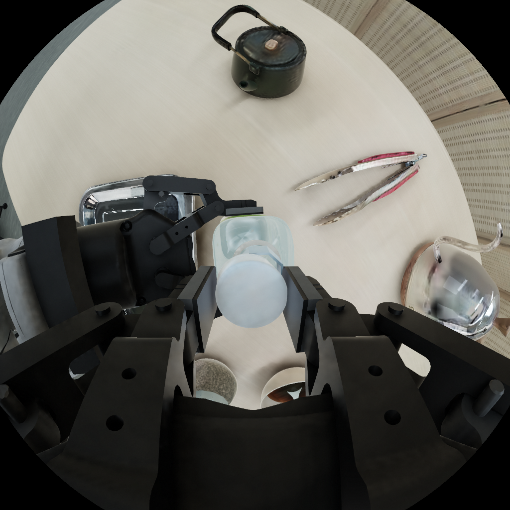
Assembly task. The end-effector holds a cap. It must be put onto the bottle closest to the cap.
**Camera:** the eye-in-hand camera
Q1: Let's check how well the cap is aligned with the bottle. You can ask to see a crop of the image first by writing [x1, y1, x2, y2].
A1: [190, 200, 320, 330]
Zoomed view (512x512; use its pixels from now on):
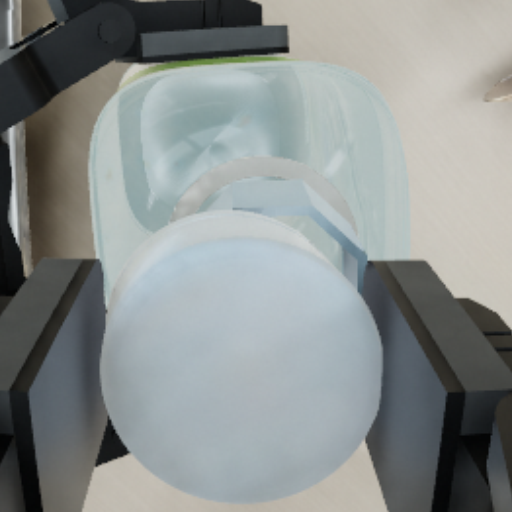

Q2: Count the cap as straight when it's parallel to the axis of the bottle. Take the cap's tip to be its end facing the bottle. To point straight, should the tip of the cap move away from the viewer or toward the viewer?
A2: toward

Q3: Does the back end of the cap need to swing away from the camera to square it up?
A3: Yes

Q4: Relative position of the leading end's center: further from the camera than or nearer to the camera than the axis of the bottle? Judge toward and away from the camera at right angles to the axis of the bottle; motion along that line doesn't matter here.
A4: further

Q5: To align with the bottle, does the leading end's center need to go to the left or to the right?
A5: right

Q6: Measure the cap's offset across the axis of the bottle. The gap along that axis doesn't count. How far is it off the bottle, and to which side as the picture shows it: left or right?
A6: 6.6 mm to the left
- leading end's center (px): (227, 330)
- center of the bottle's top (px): (274, 297)
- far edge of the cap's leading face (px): (235, 440)
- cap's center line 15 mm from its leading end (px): (227, 368)
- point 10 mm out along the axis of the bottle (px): (278, 324)
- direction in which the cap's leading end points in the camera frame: [-0.03, -0.15, 0.99]
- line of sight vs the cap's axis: 17°
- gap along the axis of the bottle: 6.1 mm
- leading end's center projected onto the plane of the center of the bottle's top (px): (228, 313)
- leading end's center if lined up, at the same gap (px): (277, 313)
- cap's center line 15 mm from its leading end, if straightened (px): (226, 380)
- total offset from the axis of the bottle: 6.9 mm
